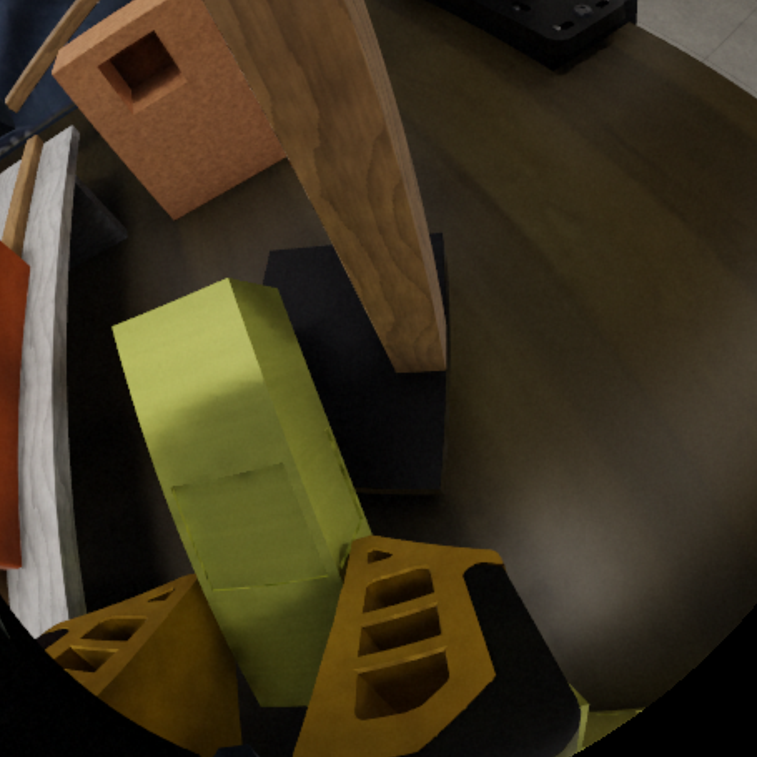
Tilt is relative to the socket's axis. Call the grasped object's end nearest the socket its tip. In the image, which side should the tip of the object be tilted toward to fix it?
Right
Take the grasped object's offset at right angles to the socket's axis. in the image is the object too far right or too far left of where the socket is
too far right
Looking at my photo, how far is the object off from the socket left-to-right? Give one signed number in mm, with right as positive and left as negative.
+3.2 mm
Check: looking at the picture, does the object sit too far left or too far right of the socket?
Too far right
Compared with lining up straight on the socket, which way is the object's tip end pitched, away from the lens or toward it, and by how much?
Toward the lens, 26.1°
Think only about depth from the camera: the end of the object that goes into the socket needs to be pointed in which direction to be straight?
Away from the camera
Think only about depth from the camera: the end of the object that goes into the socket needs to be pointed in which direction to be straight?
Away from the camera
